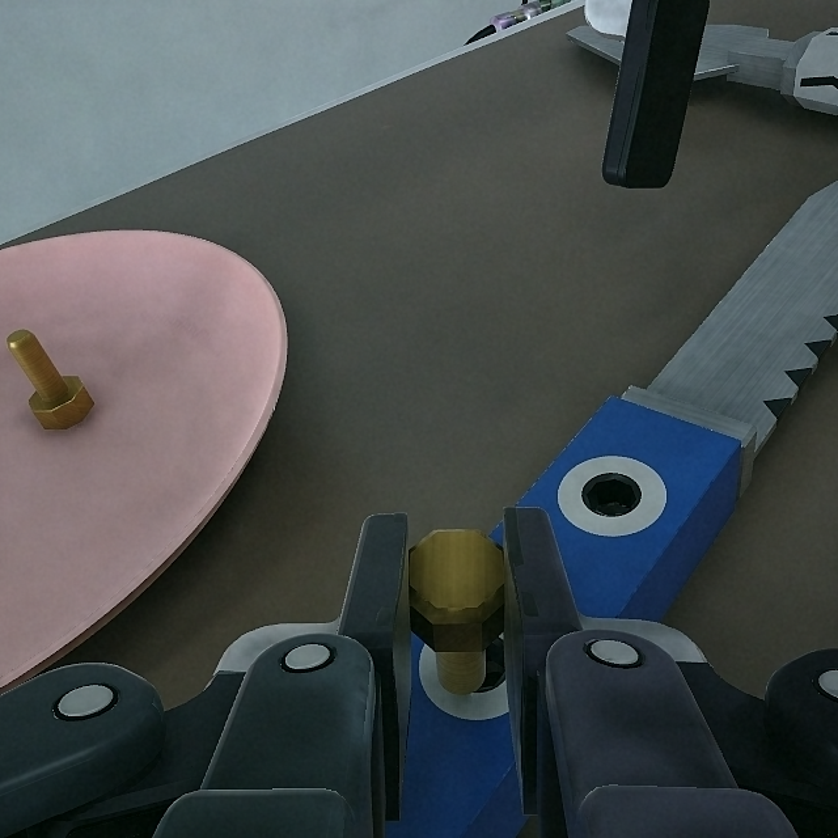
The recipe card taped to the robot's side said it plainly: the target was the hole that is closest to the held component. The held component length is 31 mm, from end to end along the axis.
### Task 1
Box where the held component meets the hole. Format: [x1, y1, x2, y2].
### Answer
[360, 550, 610, 800]
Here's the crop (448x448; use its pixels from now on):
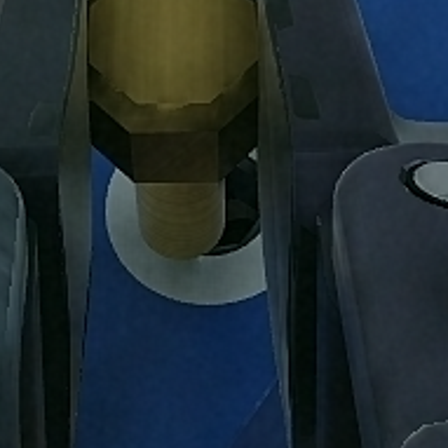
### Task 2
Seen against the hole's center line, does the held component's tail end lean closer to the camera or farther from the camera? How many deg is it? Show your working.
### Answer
Bottom at (181, 230)
30 mm back along its center line: (172, 38)
If it were straight, that would be at (121, 37)
The difference has a component of 13.1 px closer to the camera
At about 10.27 px/mm, that's 13.1 / 10.27 = 1.3 mm
Its tail end leans asin(1.3 / 30) = 2° that way, so its bottom points farther from the camera
=> 2° closer
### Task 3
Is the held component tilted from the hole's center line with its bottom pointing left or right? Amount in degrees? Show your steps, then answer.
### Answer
Bottom at (181, 230)
30 mm back along its center line: (172, 38)
If it were straight, that would be at (121, 37)
The difference has a component of 49.0 px right
At about 12.72 px/mm, that's 49.0 / 12.72 = 3.9 mm
Its tail end leans asin(3.9 / 30) = 7° that way, so its bottom points left
=> 7° left
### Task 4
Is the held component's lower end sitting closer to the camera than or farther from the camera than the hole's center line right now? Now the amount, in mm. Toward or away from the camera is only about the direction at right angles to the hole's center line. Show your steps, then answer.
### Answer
Bottom at (181, 230), hole at (212, 199)
Gap along the axis ≈ 2.6 mm
Pushed straight in, it lands at (186, 244)
Its miss has a component of 35.3 px closer to the camera
Scale that way ≈ 9.54 px/mm
Offset = 35.3 / 9.54 = 3.7 mm
=> 3.7 mm closer
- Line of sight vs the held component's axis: 29°
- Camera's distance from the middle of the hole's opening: 14.3 cm
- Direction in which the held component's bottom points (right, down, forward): [0.06, 0.73, 0.69]
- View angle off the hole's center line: 31°
